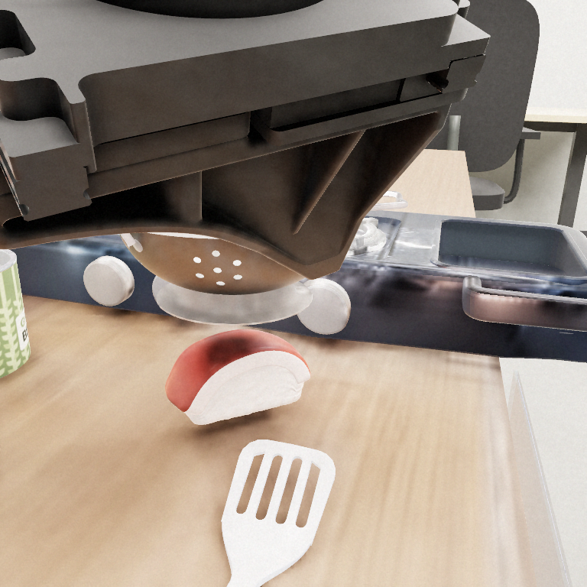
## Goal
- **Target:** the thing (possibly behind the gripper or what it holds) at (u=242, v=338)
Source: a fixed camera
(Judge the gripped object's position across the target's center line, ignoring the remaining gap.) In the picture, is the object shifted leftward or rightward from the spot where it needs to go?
It's shifted leftward.
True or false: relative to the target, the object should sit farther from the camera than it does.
True
